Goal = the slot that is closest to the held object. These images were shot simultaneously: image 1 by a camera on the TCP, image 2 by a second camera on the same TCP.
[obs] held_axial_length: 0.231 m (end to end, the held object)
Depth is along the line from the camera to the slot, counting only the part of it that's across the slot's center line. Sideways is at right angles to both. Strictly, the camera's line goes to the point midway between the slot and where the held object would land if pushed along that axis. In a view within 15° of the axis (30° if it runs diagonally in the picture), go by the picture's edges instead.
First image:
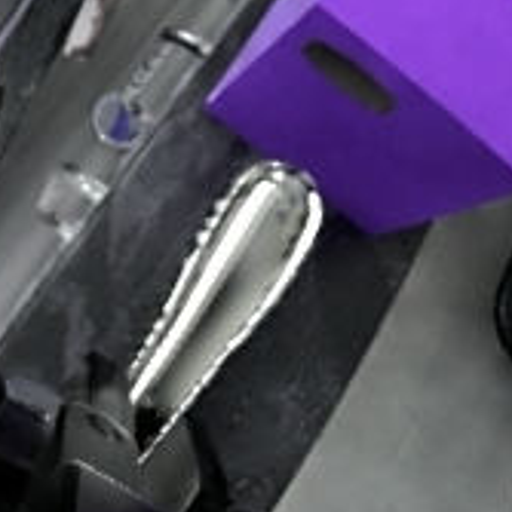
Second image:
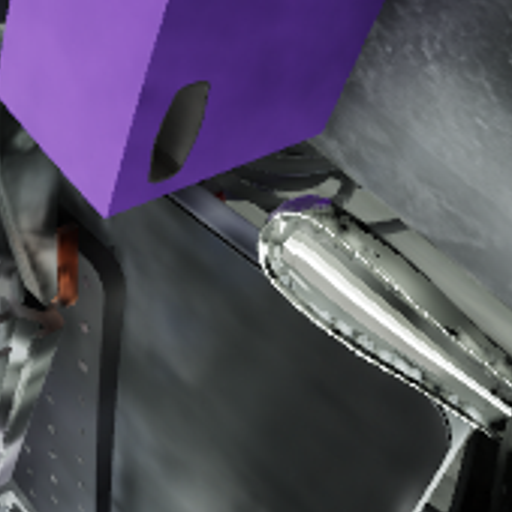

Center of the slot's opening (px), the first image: (349, 77)
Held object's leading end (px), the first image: (297, 171)
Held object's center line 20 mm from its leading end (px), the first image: (242, 256)
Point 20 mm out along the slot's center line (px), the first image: (307, 150)
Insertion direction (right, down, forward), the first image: [0.54, -0.74, 0.39]
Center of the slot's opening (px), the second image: (178, 134)
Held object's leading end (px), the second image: (270, 219)
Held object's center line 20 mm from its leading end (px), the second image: (360, 291)
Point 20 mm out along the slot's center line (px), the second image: (250, 200)
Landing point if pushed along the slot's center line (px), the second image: (177, 133)
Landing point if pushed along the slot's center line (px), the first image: (350, 77)

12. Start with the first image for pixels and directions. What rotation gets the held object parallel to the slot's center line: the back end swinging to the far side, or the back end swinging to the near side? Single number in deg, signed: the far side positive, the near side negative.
-4

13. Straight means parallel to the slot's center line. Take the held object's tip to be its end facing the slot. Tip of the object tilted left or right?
Right

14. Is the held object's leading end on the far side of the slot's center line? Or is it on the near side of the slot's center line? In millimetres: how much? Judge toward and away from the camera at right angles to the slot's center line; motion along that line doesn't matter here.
0.2 mm to the near side
